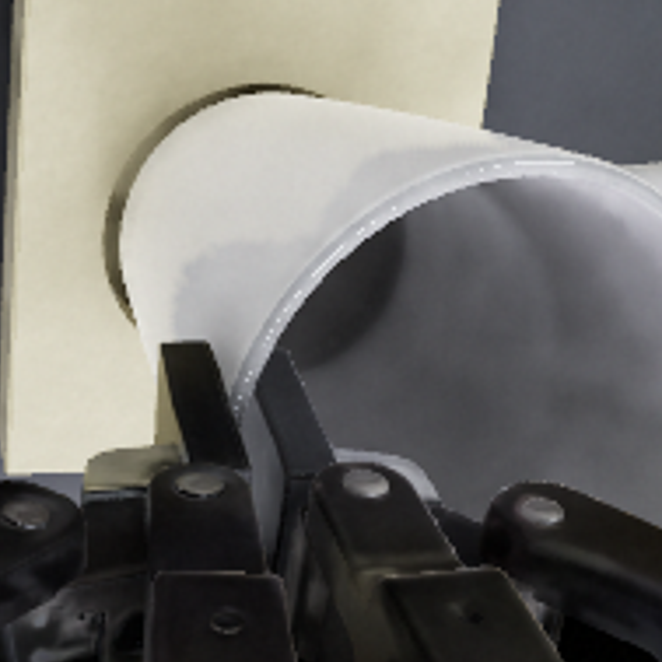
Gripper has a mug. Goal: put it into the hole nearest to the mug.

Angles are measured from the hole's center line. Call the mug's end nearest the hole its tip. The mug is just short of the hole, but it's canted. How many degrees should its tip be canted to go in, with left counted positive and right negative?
+2°
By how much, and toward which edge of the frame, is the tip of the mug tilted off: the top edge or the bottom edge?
7° toward the bottom edge
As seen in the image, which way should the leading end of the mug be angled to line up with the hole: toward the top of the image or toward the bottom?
top
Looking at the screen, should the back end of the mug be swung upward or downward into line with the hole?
downward
